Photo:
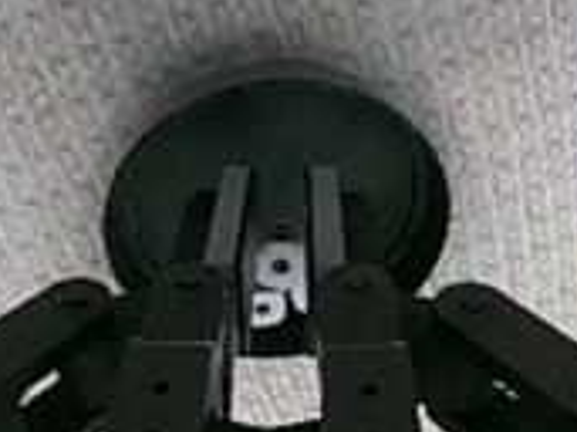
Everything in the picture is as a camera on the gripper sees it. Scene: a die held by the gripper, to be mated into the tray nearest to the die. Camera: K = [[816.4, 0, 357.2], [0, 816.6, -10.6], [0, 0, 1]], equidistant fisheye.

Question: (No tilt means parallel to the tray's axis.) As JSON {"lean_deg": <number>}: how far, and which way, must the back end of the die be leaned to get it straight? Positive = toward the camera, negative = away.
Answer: {"lean_deg": -12}
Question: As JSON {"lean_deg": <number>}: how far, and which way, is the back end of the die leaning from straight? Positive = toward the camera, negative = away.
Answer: {"lean_deg": 12}
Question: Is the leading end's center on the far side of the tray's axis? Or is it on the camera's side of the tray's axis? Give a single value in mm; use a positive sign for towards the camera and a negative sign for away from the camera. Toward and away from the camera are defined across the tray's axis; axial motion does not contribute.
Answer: -1
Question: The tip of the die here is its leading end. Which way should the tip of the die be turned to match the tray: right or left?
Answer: Left
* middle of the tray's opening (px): [280, 237]
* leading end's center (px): [282, 242]
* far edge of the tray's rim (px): [303, 353]
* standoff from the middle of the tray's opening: 1 mm
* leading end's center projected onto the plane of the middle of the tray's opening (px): [281, 238]
